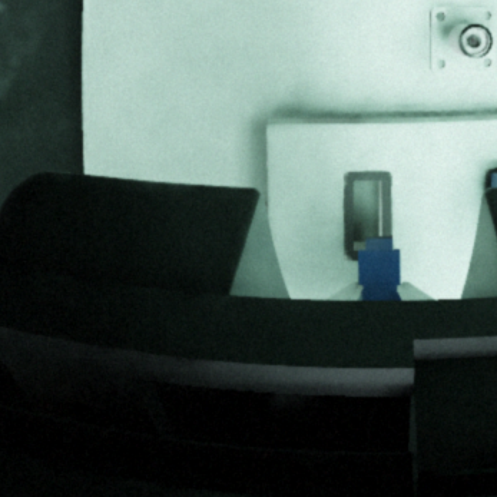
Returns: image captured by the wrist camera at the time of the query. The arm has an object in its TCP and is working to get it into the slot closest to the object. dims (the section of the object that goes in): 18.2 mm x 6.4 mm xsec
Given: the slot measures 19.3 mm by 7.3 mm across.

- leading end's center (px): (380, 268)
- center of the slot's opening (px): (367, 216)
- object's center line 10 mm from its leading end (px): (380, 288)
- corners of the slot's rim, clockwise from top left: (352, 180), (382, 180), (382, 251), (353, 252)
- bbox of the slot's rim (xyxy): [352, 180, 382, 252]
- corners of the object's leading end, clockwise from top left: (365, 236), (392, 236), (393, 299), (367, 299)
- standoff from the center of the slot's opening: 8 mm
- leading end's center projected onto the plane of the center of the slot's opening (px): (377, 258)
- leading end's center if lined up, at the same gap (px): (370, 225)
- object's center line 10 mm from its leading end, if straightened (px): (383, 283)
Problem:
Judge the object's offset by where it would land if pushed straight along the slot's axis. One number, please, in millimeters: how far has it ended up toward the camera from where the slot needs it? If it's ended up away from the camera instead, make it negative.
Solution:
-12 mm
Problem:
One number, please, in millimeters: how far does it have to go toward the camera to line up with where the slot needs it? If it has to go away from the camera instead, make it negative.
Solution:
+12 mm
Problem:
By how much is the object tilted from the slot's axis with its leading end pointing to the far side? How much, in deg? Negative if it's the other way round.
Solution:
-7
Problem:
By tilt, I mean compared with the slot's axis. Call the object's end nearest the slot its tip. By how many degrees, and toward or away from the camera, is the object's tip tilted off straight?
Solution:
7 degrees, toward the camera.
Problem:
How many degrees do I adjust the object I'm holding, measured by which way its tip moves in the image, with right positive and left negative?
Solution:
-7°
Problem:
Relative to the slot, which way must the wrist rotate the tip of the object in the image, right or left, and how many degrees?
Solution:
Left, 7 degrees
